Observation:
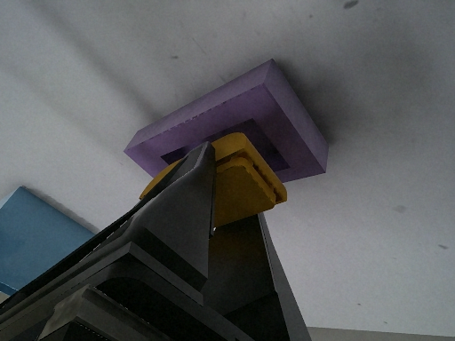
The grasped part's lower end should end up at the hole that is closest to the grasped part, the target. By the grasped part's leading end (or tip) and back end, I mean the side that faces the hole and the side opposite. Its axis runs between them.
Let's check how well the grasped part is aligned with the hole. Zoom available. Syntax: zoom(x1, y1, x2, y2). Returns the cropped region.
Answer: zoom(130, 10, 380, 260)
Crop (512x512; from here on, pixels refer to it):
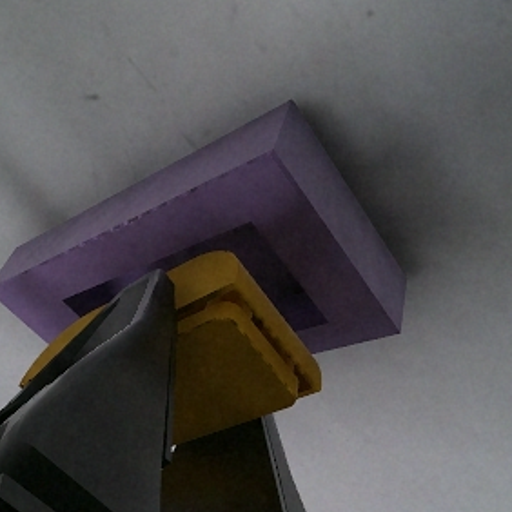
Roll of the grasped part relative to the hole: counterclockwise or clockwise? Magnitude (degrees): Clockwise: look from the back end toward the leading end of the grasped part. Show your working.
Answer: Across its leading end, its midline runs from (137, 287) to (216, 375)
Matched to the hole, that would run from (138, 286) to (215, 375)
So it's rolled about 1° counterclockwise
=> counterclockwise, 1°
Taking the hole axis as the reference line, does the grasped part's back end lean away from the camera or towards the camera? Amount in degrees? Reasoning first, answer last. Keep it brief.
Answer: Leading end at (178, 333)
10 mm back along its center line: (169, 360)
If it were straight, that would be at (165, 364)
The difference has a component of 4.1 px towards the camera
At about 2.4 px/mm, that's 4.1 / 2.4 = 1.7 mm
Its back end leans asin(1.7 / 10) = 10° that way, so its leading end points away from the camera
=> towards, 10°
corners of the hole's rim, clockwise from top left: (61, 300), (251, 221), (329, 322), (139, 373)
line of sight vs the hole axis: 51°
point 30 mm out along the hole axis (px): (146, 405)
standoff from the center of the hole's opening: 8.7 mm
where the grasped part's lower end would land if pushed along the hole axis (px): (189, 308)
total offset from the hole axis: 1.6 mm
